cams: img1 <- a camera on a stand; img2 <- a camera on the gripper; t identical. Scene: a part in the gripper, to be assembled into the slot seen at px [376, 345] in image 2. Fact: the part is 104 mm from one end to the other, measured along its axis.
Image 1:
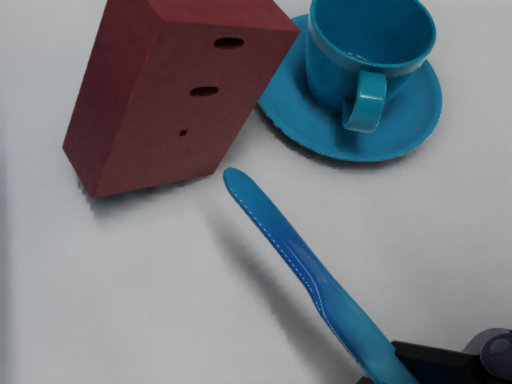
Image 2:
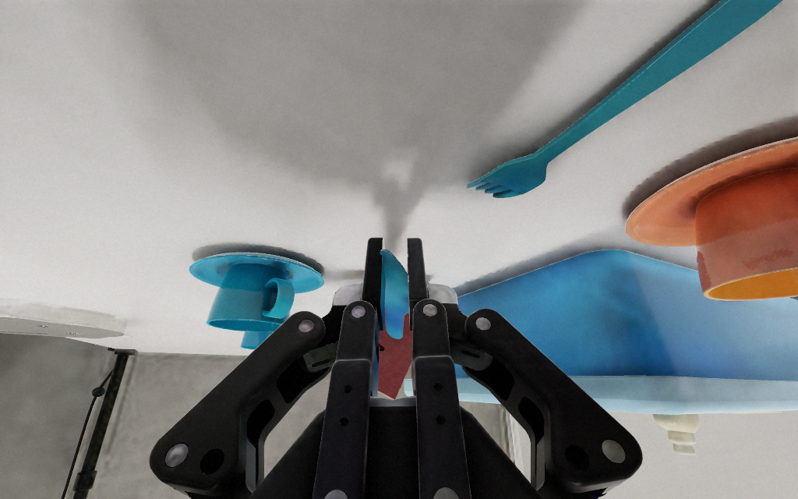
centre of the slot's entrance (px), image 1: [204, 91]
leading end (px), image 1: [227, 169]
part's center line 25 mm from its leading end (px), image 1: [276, 228]
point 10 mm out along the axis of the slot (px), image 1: [219, 111]
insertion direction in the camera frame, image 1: [-0.55, -0.75, 0.37]
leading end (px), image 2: [394, 336]
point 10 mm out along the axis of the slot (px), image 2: [377, 344]
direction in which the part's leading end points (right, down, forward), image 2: [-0.01, 0.54, 0.84]
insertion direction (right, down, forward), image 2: [-0.16, 0.37, 0.92]
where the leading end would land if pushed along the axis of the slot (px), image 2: [388, 342]
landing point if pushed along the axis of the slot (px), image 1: [181, 106]

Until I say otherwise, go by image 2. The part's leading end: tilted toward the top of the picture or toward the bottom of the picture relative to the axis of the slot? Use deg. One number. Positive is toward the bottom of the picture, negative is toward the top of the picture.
11

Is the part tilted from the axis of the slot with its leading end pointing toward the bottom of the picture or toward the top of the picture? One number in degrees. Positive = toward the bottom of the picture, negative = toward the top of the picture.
11

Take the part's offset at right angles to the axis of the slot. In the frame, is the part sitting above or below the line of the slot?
Above

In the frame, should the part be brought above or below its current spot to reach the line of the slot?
Below
